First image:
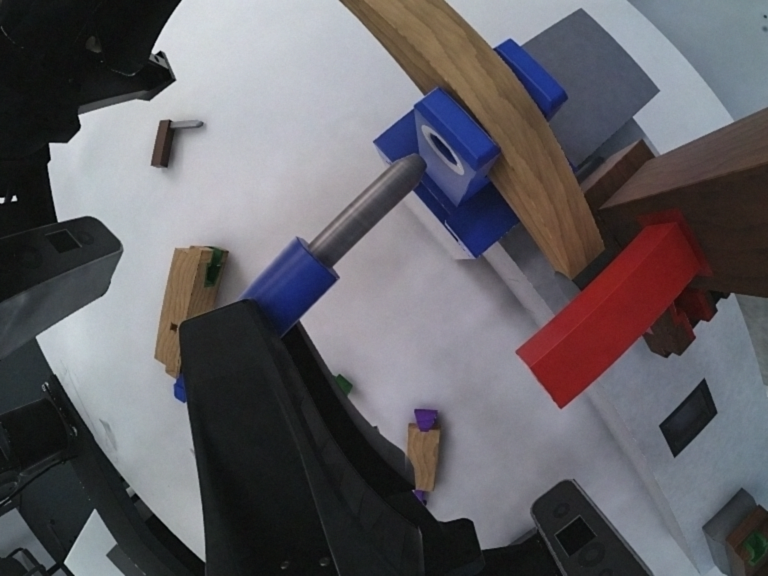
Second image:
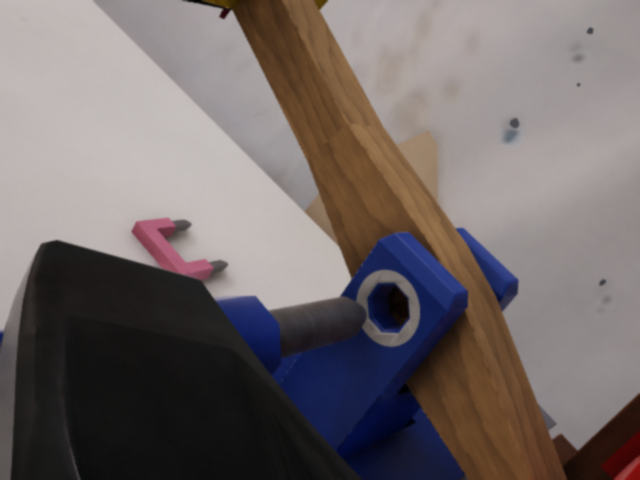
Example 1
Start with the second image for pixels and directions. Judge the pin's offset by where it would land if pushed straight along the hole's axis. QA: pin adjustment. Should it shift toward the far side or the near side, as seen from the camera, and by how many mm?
Near side, 3.8 mm
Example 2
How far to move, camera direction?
3.8 mm toward the camera.
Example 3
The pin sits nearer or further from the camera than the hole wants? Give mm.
Further, 3.8 mm.
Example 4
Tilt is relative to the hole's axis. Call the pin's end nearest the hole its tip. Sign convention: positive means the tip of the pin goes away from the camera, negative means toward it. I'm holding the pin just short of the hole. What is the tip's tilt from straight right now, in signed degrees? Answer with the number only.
8
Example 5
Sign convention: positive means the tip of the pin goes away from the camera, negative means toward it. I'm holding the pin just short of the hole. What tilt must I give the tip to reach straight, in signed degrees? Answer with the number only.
-8
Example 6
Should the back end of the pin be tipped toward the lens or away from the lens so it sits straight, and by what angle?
Away from the lens, 8°
